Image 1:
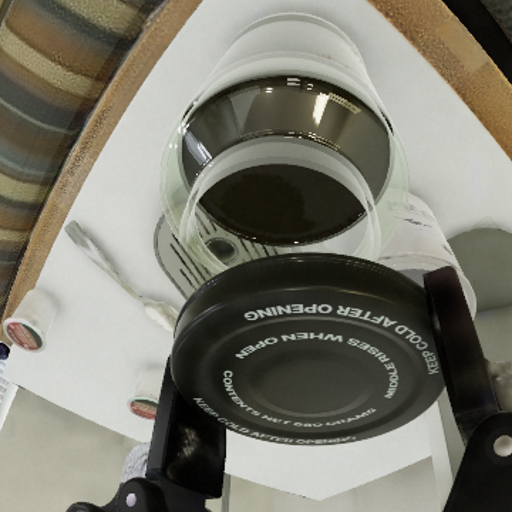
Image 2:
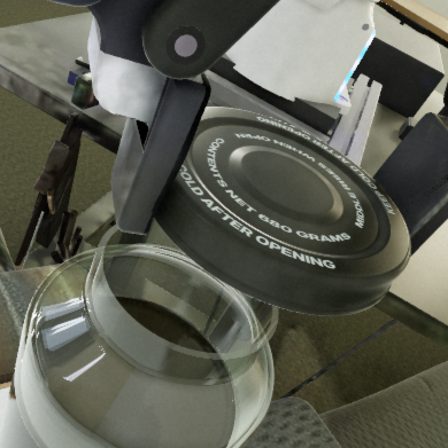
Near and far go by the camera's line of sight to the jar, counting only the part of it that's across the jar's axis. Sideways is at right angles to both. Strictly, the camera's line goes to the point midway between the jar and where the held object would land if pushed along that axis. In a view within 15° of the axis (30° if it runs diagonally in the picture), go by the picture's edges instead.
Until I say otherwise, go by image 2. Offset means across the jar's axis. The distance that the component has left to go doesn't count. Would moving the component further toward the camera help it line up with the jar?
No
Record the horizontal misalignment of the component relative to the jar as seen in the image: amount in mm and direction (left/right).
9.3 mm right
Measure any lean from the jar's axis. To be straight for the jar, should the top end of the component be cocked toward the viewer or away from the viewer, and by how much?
Away from the viewer, 2.0°
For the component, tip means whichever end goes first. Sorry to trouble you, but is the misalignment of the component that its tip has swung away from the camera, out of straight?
Yes
